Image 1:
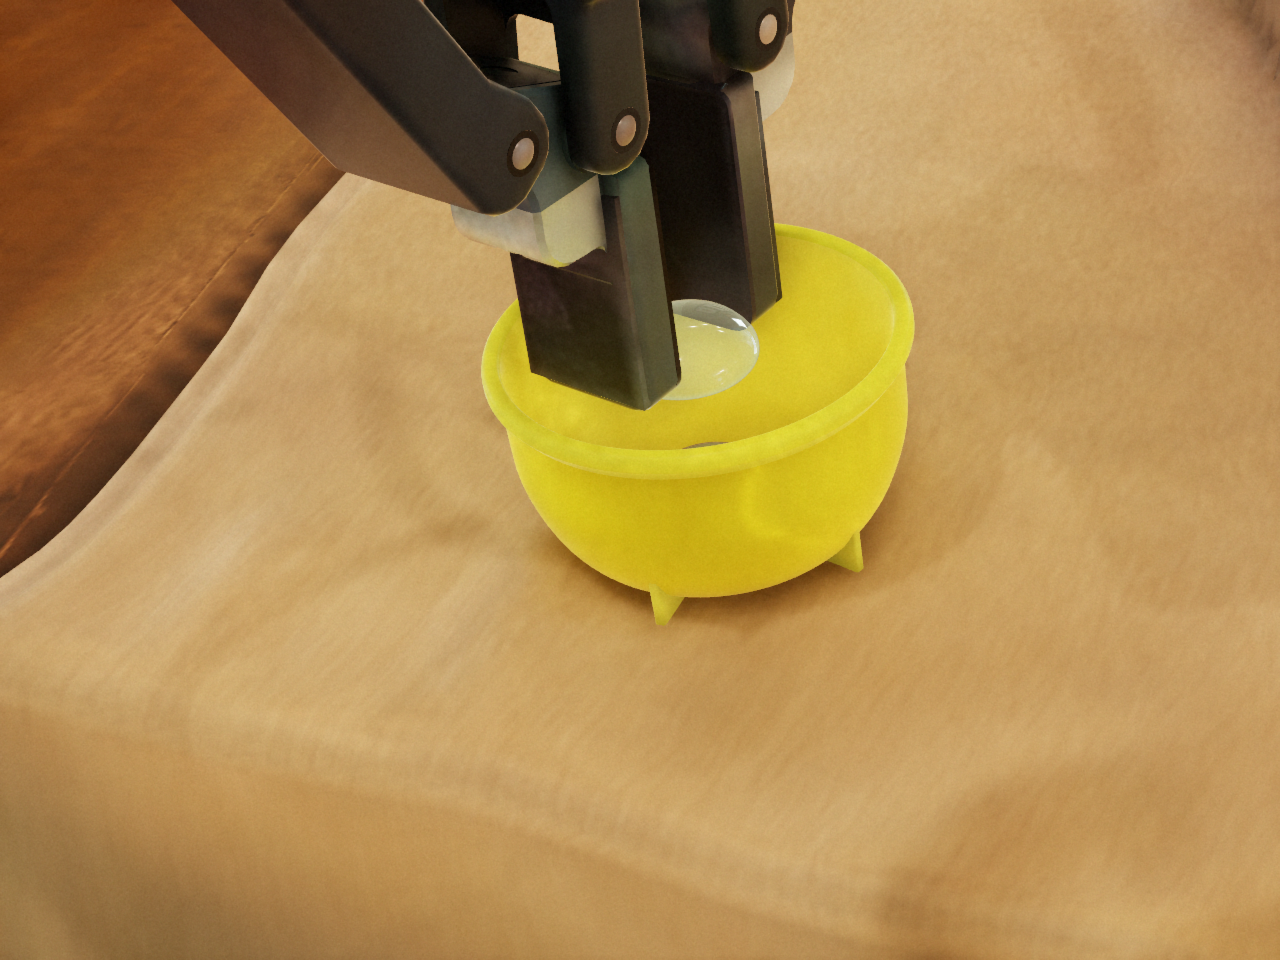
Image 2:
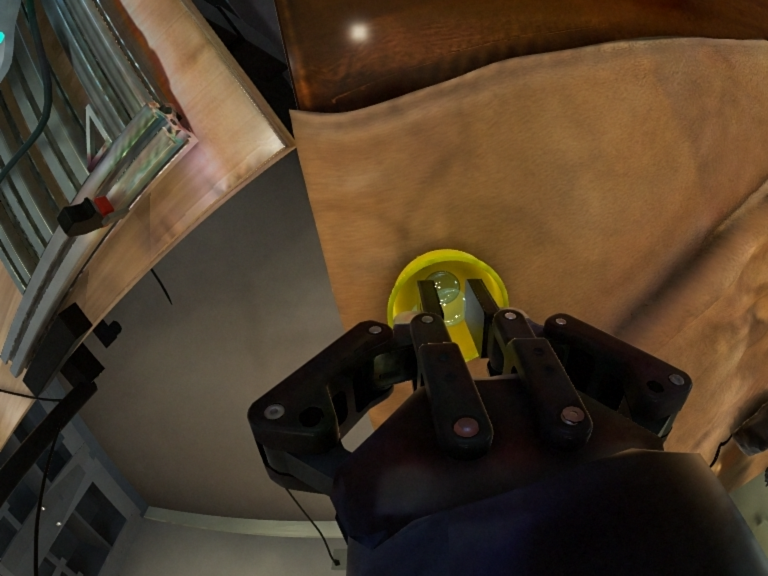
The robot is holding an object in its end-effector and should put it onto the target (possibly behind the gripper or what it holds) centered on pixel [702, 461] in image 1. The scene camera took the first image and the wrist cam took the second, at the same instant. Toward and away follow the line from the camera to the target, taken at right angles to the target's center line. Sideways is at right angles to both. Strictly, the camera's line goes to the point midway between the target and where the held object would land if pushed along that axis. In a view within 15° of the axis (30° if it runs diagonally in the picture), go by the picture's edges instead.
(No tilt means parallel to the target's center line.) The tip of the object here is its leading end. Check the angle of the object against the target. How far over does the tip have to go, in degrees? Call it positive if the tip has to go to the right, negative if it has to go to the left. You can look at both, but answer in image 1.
+3.3°
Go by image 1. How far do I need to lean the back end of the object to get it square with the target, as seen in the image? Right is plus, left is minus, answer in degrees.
-3.3°
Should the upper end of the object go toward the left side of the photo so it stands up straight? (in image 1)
Yes
